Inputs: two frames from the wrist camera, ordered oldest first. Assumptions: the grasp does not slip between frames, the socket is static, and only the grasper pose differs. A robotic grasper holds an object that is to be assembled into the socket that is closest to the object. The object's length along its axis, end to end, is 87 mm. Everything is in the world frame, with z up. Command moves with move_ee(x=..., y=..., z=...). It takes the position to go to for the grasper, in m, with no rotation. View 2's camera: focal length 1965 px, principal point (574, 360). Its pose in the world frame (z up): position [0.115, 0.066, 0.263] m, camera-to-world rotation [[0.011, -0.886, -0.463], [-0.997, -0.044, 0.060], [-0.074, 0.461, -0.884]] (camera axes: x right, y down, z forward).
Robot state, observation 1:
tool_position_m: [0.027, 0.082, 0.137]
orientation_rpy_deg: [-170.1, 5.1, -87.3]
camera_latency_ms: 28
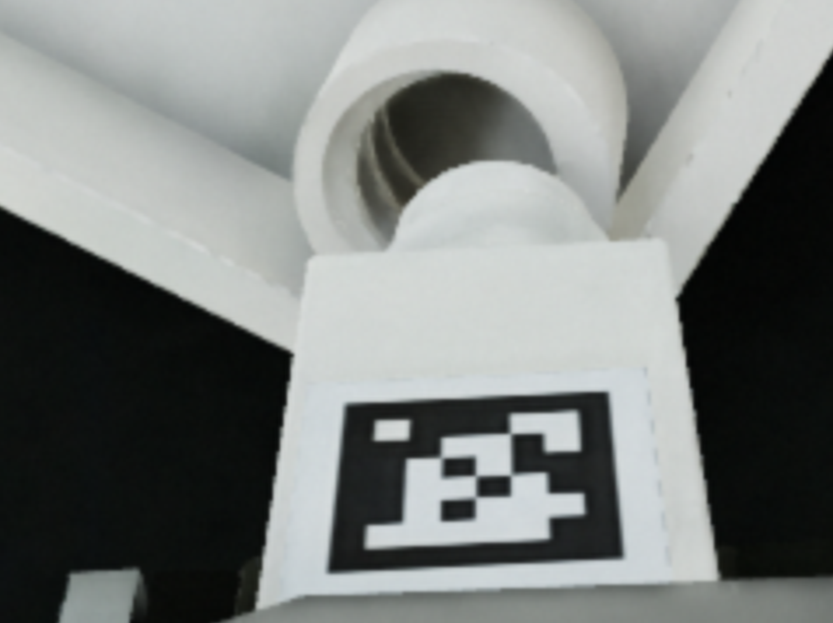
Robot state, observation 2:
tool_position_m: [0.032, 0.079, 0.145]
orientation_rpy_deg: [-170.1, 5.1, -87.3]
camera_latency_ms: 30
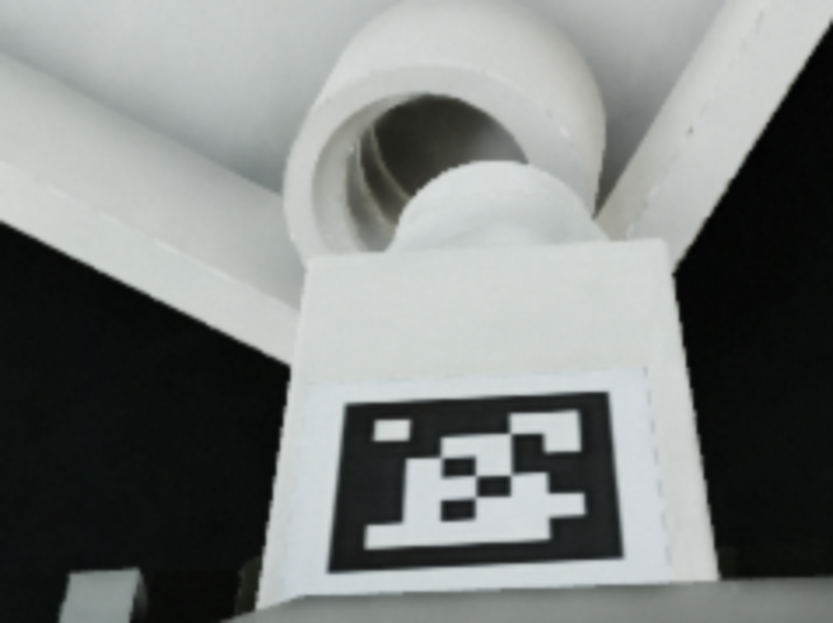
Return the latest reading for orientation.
[-170.1, 5.1, -87.3]
